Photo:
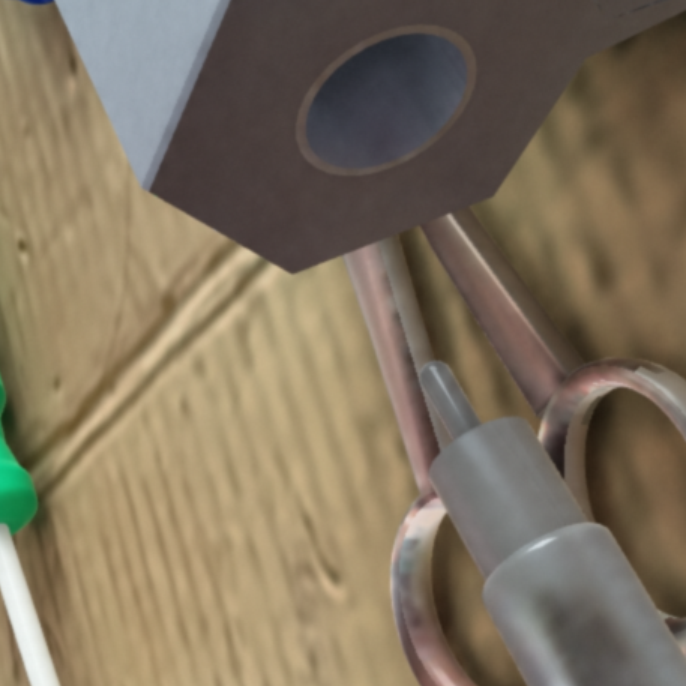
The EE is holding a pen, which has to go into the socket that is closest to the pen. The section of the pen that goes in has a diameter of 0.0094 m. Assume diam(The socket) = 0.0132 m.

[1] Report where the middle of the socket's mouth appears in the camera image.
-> (387, 104)
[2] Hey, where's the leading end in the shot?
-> (428, 364)
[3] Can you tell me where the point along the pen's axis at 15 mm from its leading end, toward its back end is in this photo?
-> (530, 541)
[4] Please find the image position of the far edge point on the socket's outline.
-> (411, 151)
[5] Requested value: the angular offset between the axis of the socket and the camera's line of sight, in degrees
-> 52
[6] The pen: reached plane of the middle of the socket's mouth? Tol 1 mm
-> No
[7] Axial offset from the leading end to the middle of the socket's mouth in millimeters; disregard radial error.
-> 19 mm
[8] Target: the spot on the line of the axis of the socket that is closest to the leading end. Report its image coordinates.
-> (503, 296)
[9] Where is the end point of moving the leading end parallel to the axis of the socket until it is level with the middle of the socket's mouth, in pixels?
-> (323, 173)
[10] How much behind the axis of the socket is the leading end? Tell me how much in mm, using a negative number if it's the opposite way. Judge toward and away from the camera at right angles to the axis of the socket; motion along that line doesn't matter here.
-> 3
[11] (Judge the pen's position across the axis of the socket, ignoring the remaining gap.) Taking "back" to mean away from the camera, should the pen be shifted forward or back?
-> forward
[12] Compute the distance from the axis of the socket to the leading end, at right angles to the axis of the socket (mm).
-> 8
